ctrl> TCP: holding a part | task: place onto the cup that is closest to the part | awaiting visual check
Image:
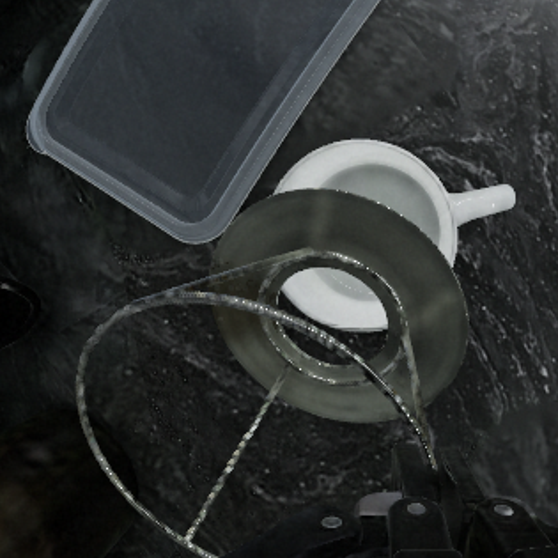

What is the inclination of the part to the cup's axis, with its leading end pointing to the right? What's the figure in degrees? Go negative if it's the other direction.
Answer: 12
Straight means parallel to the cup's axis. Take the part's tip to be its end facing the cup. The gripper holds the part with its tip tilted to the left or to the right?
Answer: The tip is tilted to the right.
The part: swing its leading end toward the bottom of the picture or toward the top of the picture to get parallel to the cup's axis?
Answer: down
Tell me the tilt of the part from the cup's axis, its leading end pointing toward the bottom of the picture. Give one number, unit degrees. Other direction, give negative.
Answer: -22
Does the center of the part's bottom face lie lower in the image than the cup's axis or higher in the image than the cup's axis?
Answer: lower
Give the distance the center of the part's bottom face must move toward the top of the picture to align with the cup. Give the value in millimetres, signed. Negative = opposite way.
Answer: 29
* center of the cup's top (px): x=359, y=236
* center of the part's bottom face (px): x=331, y=317
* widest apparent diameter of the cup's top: 195 px
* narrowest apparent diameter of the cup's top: 192 px
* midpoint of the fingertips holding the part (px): x=423, y=477
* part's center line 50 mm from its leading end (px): x=280, y=403
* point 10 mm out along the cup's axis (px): x=357, y=236
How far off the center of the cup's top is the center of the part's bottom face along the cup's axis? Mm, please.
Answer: Hard to tell when looking along the axis: about 8 to 34 mm. A look from the side would settle it.
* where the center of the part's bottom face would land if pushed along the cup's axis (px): x=339, y=306
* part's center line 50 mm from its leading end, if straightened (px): x=310, y=346
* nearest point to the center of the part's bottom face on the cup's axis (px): x=353, y=238
